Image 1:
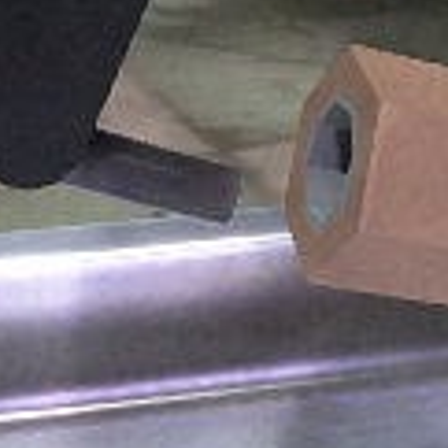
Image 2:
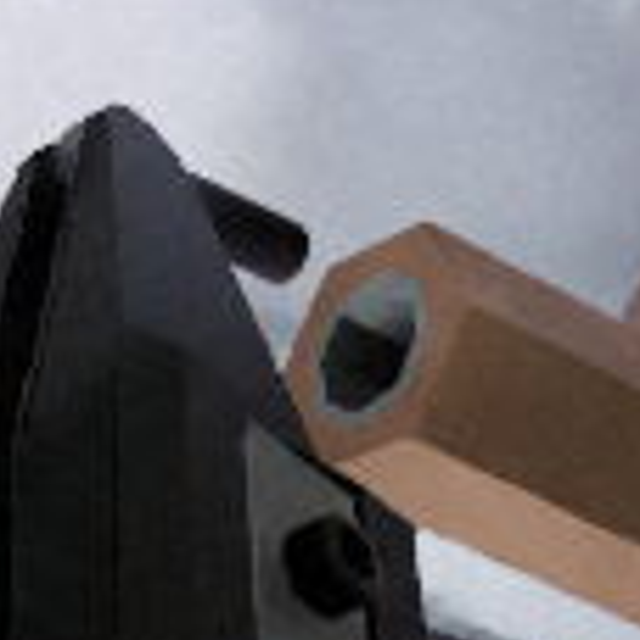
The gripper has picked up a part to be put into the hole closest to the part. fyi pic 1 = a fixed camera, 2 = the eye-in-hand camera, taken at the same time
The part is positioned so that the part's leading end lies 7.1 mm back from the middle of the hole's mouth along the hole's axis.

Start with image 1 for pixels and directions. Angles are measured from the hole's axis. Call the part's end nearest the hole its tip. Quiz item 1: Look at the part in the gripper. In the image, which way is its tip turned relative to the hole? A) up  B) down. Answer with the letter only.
B
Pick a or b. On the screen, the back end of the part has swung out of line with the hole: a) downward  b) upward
b
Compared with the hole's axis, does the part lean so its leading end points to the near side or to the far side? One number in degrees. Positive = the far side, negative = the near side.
-1
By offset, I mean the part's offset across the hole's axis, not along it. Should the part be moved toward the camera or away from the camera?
toward the camera
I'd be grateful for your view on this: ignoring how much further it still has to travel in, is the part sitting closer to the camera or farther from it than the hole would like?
farther
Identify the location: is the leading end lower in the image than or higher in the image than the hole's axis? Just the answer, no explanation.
lower
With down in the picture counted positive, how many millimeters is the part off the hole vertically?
4 mm
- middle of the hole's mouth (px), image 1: (328, 160)
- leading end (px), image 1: (231, 198)
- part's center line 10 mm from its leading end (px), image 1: (115, 166)
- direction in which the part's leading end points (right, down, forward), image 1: [0.90, 0.32, 0.31]
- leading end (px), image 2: (288, 255)
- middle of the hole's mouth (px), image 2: (367, 348)
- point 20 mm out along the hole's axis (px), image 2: (143, 239)
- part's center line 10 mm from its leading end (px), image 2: (181, 204)
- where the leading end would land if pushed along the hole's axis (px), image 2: (364, 292)
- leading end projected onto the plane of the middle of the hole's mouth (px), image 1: (310, 212)
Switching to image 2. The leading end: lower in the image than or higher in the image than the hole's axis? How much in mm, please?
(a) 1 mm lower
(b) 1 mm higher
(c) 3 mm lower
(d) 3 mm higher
d
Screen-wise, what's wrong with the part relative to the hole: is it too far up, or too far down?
It's too far up on the screen.
